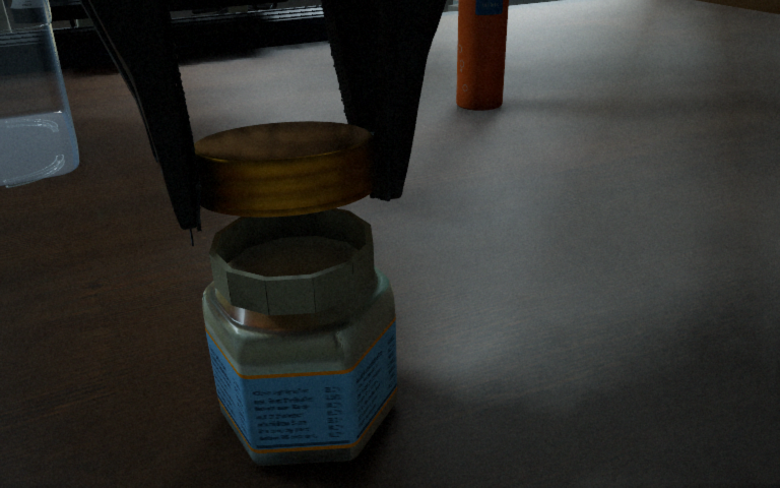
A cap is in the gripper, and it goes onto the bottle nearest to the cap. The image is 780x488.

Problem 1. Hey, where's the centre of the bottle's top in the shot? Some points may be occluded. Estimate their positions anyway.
[292, 238]
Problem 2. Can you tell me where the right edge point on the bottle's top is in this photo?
[373, 230]
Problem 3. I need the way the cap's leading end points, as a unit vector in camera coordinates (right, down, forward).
[0.04, 0.93, 0.36]
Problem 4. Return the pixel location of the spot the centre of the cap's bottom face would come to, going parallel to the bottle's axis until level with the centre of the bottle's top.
[290, 215]
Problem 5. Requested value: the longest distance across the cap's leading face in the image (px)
185
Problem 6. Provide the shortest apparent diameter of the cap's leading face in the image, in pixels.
51
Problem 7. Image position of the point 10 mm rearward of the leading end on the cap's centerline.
[283, 144]
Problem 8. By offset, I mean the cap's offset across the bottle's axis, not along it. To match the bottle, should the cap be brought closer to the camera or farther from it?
Closer
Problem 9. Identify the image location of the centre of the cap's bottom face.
[287, 188]
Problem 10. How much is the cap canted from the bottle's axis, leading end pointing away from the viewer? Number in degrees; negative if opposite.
-7
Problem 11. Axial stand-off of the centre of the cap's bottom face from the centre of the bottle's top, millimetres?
6.9 mm
